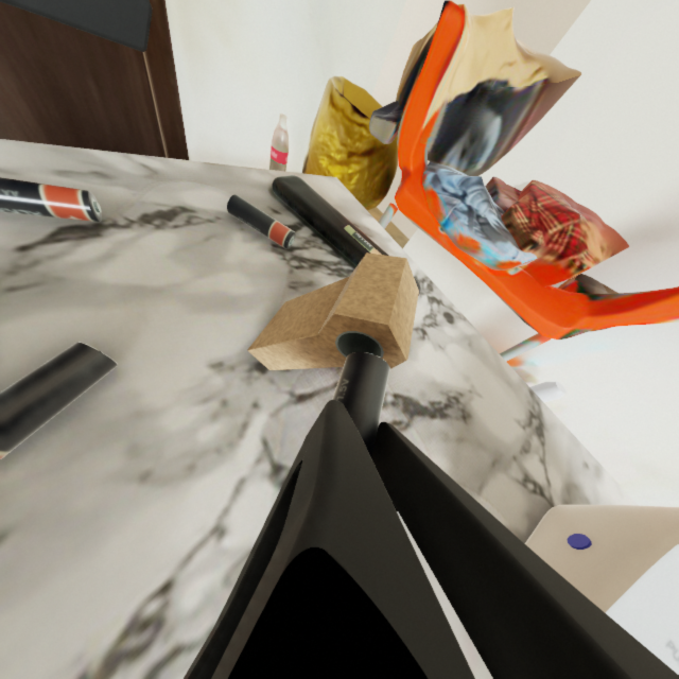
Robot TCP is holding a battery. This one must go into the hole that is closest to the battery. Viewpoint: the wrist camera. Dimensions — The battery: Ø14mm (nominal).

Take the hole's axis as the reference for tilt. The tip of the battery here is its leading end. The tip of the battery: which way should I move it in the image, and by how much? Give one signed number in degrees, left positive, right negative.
-2°
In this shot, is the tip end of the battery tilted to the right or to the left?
It's tilted to the left.
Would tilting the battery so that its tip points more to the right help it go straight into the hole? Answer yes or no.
yes
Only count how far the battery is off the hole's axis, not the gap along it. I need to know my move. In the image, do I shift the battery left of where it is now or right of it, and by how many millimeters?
Left of it, 4.3 mm
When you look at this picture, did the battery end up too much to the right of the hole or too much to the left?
right
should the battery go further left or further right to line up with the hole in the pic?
further left
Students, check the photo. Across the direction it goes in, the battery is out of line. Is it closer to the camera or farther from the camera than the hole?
Closer
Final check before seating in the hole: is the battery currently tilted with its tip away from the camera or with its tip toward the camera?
It is tilted with its tip 8° toward the camera.
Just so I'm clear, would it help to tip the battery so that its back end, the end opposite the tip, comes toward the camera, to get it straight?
Yes
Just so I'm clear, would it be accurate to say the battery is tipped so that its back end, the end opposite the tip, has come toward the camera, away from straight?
No
